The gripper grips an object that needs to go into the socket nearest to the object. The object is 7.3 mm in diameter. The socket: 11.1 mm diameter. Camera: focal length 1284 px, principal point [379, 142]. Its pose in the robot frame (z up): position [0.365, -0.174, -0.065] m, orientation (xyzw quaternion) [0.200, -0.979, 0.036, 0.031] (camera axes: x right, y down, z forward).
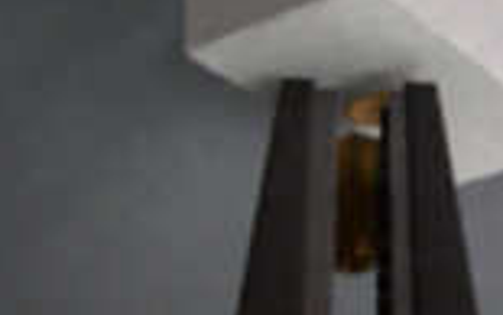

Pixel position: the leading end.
[358, 142]

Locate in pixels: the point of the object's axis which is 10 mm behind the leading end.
[354, 205]

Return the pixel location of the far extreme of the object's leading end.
[359, 153]

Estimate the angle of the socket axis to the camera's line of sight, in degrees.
64

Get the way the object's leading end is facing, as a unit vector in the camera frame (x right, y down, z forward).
[0.05, -0.89, 0.44]

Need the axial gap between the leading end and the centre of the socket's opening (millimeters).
3.5

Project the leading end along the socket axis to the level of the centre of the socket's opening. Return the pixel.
[356, 120]

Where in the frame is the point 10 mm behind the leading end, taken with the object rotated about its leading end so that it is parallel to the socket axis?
[364, 206]

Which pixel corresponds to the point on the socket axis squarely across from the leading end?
[390, 131]

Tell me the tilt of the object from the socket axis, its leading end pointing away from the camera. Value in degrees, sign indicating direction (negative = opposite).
2

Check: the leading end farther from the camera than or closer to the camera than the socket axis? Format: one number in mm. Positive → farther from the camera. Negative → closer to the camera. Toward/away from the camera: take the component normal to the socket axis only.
2.8

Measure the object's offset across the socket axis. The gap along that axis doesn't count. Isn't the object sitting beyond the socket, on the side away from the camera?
Yes

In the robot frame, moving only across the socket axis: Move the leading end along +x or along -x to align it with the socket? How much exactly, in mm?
3.5 mm -x

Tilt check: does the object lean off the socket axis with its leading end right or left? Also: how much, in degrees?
8° right

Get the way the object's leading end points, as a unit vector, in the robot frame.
[0.28, -0.88, -0.38]

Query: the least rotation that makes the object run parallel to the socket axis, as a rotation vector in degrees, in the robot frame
[0, -3, 7]

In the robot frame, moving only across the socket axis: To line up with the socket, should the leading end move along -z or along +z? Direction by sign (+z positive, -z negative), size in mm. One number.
3.0
